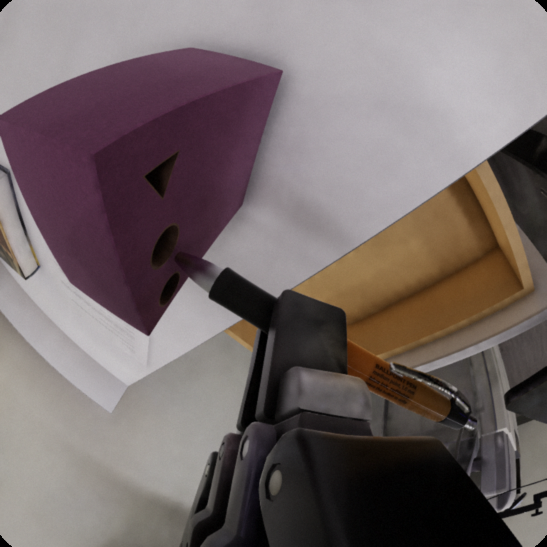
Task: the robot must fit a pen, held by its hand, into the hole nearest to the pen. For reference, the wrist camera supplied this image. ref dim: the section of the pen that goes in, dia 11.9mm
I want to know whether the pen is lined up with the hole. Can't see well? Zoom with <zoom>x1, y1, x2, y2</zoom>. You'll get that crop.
<zoom>100, 140, 320, 360</zoom>
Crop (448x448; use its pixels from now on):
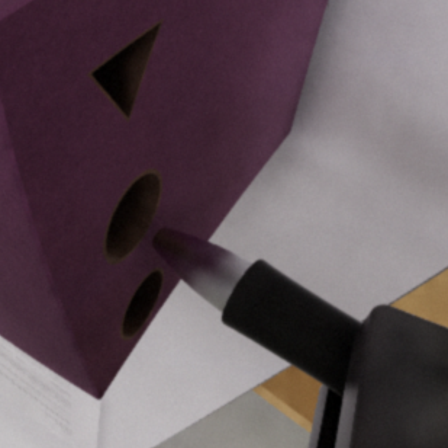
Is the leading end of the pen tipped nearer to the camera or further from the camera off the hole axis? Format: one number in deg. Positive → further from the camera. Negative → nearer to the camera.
3
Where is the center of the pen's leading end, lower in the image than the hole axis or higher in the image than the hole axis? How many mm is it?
0.9 mm lower
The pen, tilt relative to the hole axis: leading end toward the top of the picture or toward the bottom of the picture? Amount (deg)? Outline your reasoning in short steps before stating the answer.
Leading end at [158, 236]
30 mm back along its center line: [312, 334]
If it were straight, that would be at [320, 319]
The difference has a component of 17.3 px toward the bottom of the picture
At about 6.4 px/mm, that's 17.3 / 6.4 = 2.7 mm
Its rear end leans asin(2.7 / 30) = 5° that way, so its leading end points toward the top of the picture
=> 5 degrees up
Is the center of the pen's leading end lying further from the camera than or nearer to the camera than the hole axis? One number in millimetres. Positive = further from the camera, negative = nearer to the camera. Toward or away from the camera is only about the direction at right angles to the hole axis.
8.8
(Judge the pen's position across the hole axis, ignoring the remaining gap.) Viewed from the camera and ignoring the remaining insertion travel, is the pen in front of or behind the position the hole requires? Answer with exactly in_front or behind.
behind
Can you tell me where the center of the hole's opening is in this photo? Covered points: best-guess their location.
[134, 216]
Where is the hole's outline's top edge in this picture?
[156, 175]
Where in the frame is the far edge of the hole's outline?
[148, 225]
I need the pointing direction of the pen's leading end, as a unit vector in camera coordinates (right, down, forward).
[-0.86, -0.52, 0.05]
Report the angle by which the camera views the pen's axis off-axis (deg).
67
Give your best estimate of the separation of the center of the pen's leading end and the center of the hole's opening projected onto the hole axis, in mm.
1.7
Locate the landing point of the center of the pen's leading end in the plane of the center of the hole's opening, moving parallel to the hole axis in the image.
[149, 231]
